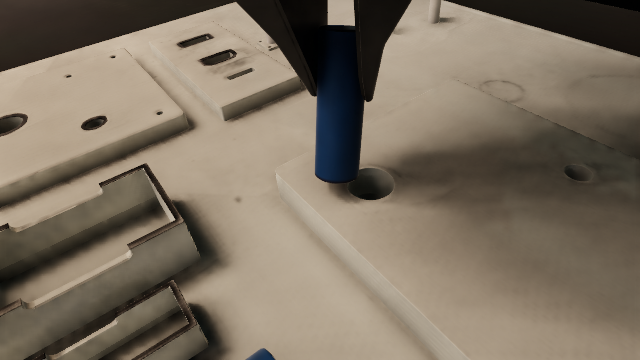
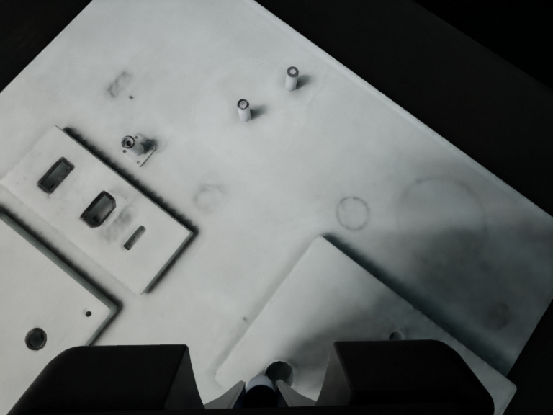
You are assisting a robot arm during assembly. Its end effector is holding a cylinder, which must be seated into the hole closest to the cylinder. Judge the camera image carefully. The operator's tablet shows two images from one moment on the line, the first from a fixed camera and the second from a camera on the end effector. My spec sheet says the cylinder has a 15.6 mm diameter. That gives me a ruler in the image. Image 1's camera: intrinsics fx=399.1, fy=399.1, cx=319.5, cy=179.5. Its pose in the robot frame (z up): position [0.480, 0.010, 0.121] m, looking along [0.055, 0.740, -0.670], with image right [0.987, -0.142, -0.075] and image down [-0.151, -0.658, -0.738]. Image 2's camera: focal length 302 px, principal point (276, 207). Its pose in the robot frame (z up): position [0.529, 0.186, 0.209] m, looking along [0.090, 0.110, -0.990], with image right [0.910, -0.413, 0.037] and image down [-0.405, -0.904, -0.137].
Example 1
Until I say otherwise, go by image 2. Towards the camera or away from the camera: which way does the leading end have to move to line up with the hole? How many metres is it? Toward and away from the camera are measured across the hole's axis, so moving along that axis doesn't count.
towards, 0.0043 m
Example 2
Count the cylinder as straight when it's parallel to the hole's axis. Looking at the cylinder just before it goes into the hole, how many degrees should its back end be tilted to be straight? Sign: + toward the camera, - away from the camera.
-17°
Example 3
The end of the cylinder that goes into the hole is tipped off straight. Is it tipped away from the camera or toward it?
away
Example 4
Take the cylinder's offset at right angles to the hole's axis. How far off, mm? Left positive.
11.5 mm
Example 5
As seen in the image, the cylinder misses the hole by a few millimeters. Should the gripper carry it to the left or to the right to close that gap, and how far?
To the right, 11.5 mm
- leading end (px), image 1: (336, 174)
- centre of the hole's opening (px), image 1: (370, 183)
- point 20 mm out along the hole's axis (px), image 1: (371, 138)
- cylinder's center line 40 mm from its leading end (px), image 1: (342, 58)
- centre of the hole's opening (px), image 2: (279, 376)
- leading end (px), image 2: (259, 390)
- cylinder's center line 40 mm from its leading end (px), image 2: (260, 402)
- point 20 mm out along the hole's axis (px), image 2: (281, 392)
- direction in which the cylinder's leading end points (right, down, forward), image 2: [-0.06, 0.42, 0.91]
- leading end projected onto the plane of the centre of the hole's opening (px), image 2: (260, 385)
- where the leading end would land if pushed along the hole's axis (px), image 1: (337, 187)
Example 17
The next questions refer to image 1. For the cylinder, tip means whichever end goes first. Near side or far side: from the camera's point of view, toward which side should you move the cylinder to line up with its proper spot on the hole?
Far side
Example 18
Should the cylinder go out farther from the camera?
Yes
